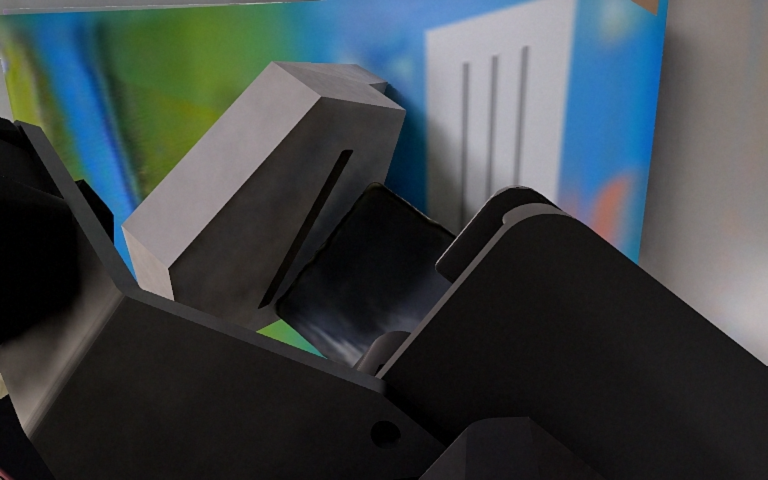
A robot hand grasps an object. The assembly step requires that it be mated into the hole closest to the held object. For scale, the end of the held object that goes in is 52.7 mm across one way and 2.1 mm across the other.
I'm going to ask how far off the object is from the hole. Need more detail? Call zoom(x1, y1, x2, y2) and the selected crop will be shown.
zoom(180, 80, 440, 340)
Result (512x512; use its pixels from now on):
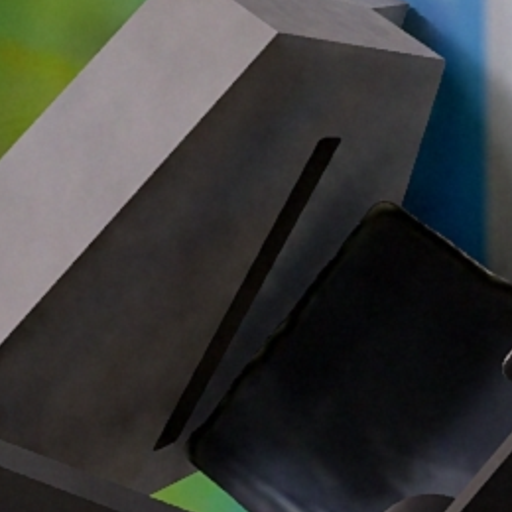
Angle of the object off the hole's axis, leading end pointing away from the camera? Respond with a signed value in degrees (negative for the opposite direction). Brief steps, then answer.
If it were straight, the object would be seen about 70° from end-on
It's seen about 91° from end-on
Its rear end leans 91 - 70 = 21° away from the camera, so its leading end points toward the camera
Final answer: -21
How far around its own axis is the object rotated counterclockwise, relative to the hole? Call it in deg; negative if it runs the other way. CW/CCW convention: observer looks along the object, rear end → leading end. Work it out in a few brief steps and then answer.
Across its leading end, its midline runs from (178,449) to (372,194)
Matched to the hole, that would run from (186,438) to (369,199)
So it's rolled about 9° clockwise
Final answer: -9
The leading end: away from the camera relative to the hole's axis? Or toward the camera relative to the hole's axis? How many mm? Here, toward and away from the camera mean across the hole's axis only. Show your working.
Leading end at (271,327), hole at (241,303)
Gap along the axis ≈ 4.4 mm
Pushed straight in, it lands at (250,309)
Its miss has a component of 10.3 px away from the camera
Scale that way ≈ 2.51 px/mm
Offset = 10.3 / 2.51 = 4.1 mm
Final answer: away, 4.1 mm
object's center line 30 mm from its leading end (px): (431,443)
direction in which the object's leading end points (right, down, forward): [-0.79, -0.60, -0.12]
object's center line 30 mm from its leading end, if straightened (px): (426,453)
